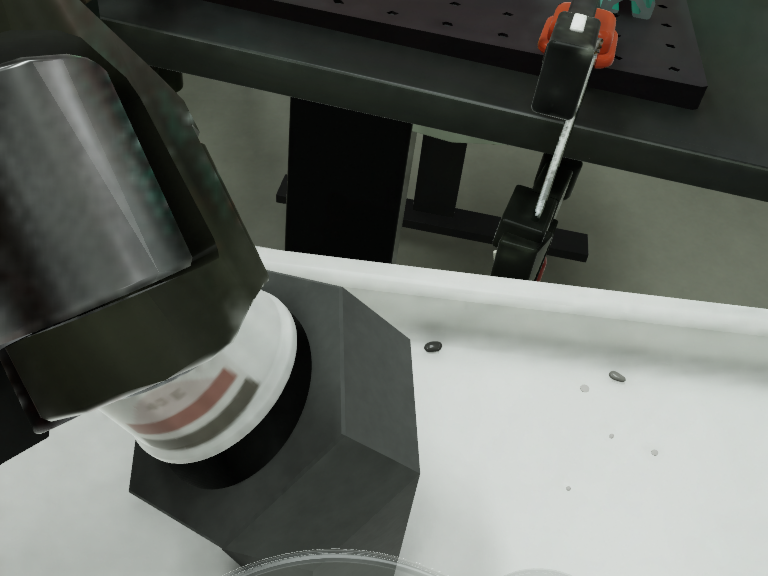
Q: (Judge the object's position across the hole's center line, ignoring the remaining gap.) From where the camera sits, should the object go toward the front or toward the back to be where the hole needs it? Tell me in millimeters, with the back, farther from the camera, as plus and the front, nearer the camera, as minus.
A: -2.7 mm

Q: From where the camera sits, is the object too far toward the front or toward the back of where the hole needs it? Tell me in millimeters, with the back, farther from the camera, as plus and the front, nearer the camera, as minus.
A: +2.7 mm

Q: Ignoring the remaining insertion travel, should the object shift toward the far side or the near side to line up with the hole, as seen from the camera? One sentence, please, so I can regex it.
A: It should shift toward the near side.

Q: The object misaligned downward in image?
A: No

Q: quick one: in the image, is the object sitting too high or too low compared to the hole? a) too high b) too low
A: a

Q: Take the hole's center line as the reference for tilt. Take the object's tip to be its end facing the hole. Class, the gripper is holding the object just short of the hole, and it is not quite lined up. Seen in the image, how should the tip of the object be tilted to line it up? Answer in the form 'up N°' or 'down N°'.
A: up 10.3°
